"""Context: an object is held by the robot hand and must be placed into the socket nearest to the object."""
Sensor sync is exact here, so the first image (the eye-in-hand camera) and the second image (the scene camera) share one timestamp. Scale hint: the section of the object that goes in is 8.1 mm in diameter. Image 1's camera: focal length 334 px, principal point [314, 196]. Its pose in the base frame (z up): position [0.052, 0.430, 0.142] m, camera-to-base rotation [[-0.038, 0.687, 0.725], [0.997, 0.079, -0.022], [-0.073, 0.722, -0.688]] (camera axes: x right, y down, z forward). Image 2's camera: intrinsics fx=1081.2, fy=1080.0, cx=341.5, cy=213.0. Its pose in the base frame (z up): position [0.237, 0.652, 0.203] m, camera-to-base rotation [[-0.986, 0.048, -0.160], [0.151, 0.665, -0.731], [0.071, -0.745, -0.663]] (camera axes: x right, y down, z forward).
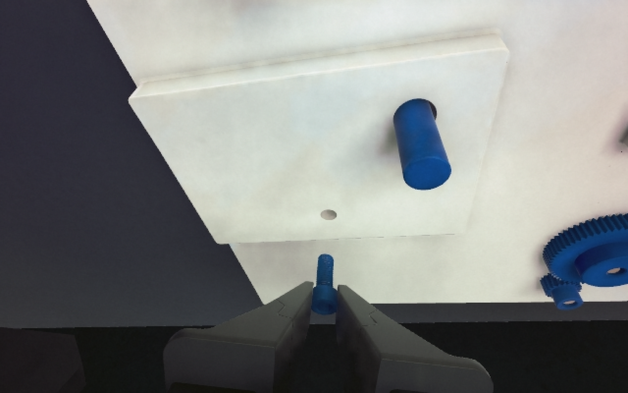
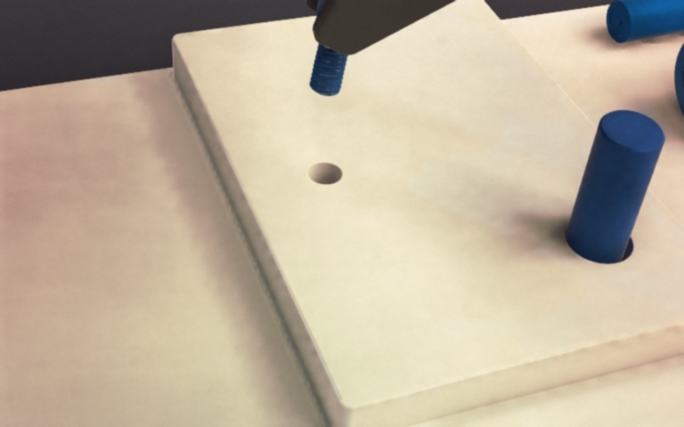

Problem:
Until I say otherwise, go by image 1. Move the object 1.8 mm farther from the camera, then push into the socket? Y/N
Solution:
No. That move goes the wrong way. Swing the object's back end 7.6° farther from the camera, pivoting on its leading end. Move the object 1.8 mm closer to the camera. Then push it straight in.
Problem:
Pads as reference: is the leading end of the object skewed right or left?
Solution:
left
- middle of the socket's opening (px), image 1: [328, 215]
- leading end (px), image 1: [325, 258]
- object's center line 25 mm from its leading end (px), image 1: [324, 301]
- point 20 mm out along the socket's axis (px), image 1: [326, 244]
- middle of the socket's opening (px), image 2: [324, 172]
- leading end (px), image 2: [324, 87]
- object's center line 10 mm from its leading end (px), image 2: [332, 54]
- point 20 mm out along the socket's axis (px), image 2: [329, 112]
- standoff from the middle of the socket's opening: 27.6 mm
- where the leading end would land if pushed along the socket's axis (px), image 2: [318, 173]
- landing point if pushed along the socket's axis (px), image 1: [328, 217]
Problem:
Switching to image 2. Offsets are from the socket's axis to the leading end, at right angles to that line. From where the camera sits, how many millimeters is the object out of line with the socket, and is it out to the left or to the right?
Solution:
1.7 mm, to the left
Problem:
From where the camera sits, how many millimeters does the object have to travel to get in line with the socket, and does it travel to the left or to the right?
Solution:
1.7 mm, to the right
